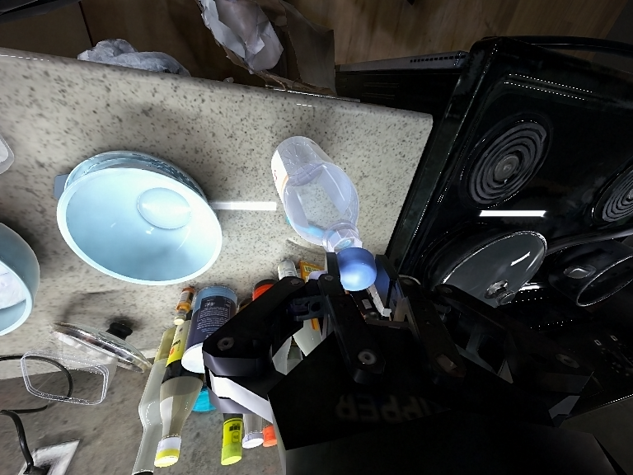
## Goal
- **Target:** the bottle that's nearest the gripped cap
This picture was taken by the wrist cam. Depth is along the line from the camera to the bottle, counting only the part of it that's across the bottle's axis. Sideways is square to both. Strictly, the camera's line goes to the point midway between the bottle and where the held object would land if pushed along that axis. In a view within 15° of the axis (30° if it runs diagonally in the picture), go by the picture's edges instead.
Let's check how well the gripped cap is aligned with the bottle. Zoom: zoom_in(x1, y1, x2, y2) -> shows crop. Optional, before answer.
zoom_in(310, 210, 410, 310)
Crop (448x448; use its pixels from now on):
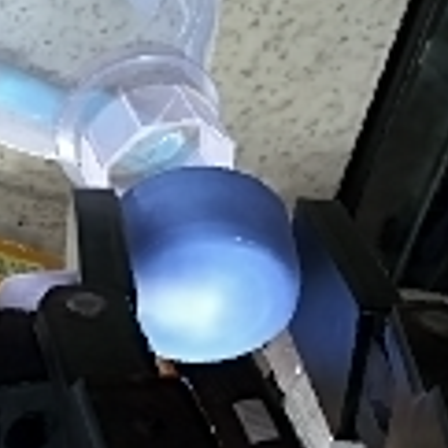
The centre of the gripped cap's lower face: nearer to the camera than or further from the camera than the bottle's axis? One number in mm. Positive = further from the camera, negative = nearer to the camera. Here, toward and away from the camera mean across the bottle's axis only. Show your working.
Leading end at [194, 237], bottle at [167, 178]
Gap along the axis ≈ 12.6 mm
Pushed straight on, it lands at [169, 191]
Its miss has a component of 12.5 px further from the camera
Scale that way ≈ 4.06 px/mm
Offset = 12.5 / 4.06 = 3.1 mm
So: +3.1
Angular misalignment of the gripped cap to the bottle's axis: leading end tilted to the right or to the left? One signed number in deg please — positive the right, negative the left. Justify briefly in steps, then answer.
Leading end at [194, 237]
10 mm back along its center line: [201, 279]
If it were straight, that would be at [216, 276]
The difference has a component of 15.1 px to the left
At about 6.17 px/mm, that's 15.1 / 6.17 = 2.4 mm
Its back end leans asin(2.4 / 10) = 14° that way, so its leading end points to the right
So: +14
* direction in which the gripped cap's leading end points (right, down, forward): [0.02, -0.60, 0.80]
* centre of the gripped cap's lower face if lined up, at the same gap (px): [192, 223]
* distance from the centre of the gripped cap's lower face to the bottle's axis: 3.2 mm
